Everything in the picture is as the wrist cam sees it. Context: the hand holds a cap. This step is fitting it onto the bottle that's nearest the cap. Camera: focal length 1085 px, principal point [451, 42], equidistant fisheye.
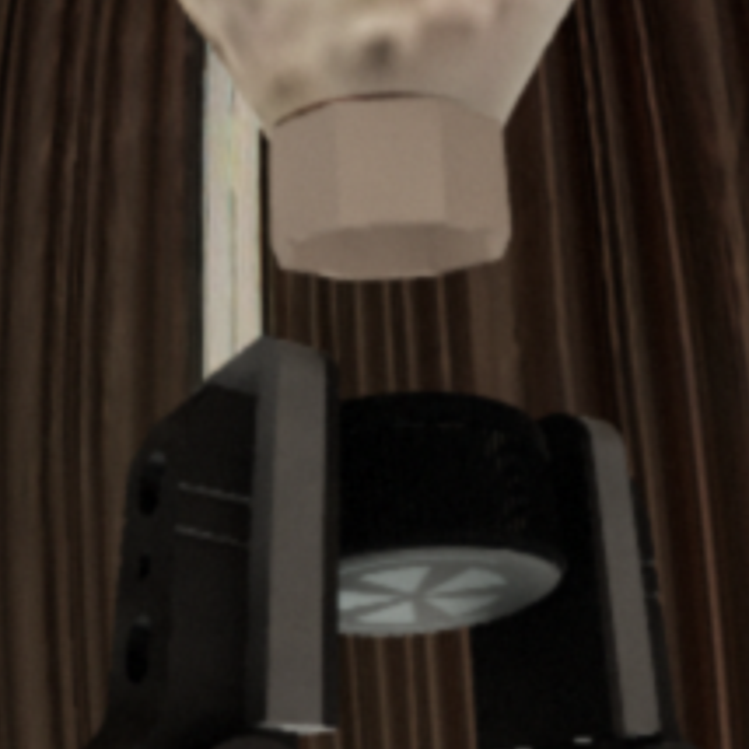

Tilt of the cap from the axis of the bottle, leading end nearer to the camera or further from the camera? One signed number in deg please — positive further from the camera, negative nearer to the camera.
+22
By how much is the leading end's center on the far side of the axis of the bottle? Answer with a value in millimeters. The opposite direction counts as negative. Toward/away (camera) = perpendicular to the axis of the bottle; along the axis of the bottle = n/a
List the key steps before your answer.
Leading end at [400, 459], bottle at [390, 253]
Gap along the axis ≈ 20.9 mm
Pushed straight on, it lands at [388, 274]
Its miss has a component of 21.4 px further from the camera
Scale that way ≈ 2.07 px/mm
Offset = 21.4 / 2.07 = 10.3 mm
Answer: +10.3
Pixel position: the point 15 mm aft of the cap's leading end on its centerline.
[413, 586]
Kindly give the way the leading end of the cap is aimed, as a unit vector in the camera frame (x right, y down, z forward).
[-0.12, -0.68, 0.73]
